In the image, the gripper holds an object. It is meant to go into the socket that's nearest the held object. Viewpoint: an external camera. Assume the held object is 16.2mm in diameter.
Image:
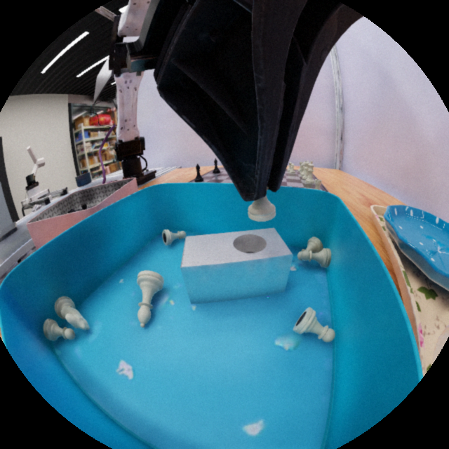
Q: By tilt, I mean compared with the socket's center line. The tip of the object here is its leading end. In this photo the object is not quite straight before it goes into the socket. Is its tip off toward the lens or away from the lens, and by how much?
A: Away from the lens, 4°
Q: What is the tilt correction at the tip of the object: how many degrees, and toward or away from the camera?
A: 4° toward the camera
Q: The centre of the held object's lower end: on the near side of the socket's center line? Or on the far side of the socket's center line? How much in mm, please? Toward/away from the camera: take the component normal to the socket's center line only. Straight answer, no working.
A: 1.8 mm to the far side
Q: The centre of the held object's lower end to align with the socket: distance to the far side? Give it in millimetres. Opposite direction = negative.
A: -1.8
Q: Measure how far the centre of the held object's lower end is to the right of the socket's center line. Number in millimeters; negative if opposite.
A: +6.8
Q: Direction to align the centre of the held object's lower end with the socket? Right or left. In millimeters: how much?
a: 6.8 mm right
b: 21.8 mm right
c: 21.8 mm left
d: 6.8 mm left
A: d
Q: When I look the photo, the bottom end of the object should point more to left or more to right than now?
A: left
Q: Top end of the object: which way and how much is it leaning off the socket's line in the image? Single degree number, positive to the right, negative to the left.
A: -5°
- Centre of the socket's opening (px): (249,243)
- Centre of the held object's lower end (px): (262,214)
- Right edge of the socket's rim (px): (266,243)
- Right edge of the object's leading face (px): (275,214)
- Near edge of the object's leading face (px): (262,221)
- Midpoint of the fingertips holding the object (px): (274,191)
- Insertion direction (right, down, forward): [0.06, 0.88, 0.46]
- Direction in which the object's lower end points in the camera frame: [0.15, 0.85, 0.51]
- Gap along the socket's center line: 18.9 mm
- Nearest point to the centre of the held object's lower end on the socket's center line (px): (250,215)
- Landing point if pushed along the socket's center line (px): (260,241)
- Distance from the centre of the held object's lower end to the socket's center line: 7.0 mm
